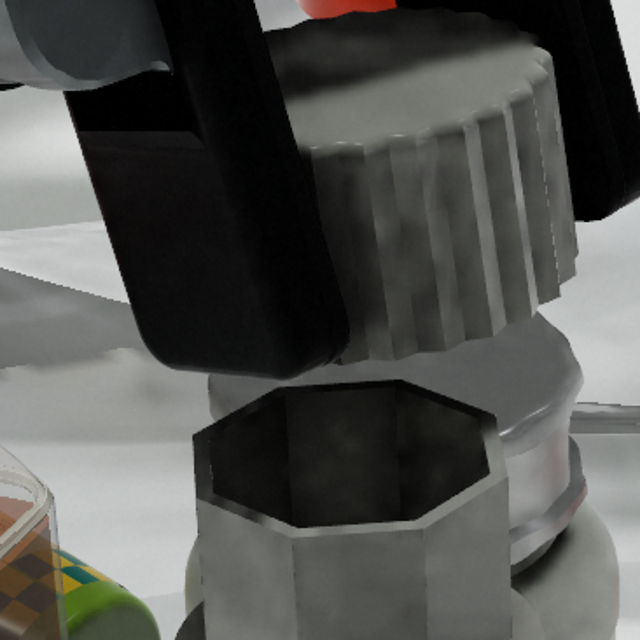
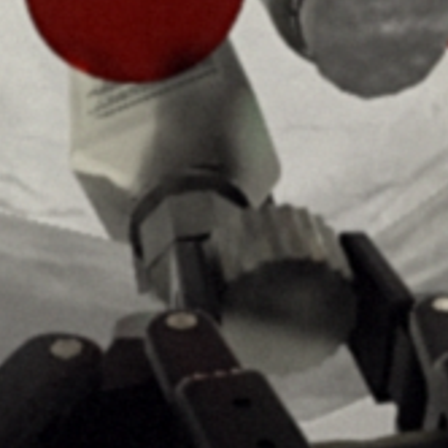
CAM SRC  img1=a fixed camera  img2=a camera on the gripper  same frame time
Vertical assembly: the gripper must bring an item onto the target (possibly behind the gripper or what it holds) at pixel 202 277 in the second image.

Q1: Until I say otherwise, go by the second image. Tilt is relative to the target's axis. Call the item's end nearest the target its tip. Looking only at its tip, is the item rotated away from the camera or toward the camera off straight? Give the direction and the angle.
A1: Away from the camera, 6°

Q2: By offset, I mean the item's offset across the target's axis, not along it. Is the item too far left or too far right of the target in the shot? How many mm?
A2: Right, 15.0 mm

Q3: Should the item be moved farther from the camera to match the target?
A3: Yes

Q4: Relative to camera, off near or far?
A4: Near
